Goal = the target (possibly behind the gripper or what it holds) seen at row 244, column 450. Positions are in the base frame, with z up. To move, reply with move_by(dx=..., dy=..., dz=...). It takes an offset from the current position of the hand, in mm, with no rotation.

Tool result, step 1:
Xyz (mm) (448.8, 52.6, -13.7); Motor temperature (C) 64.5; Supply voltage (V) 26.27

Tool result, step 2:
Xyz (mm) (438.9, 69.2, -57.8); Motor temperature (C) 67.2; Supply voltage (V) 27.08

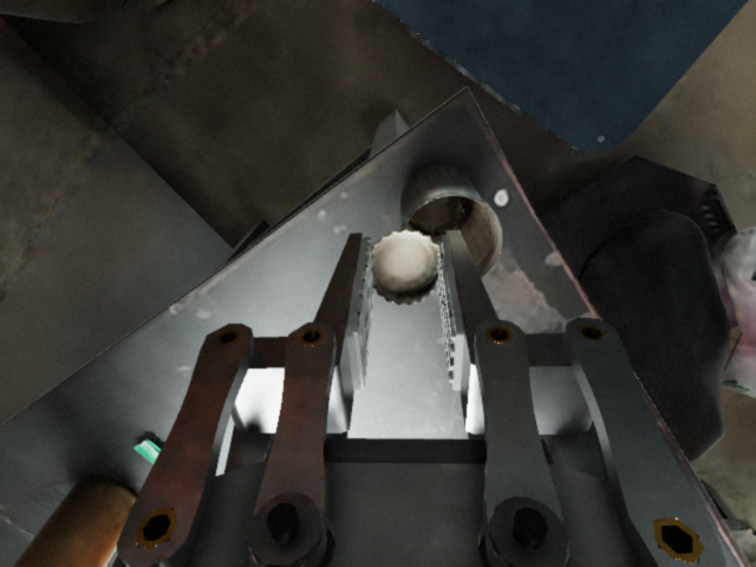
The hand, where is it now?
(438.9, 69.2, -57.8)
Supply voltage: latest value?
27.08 V
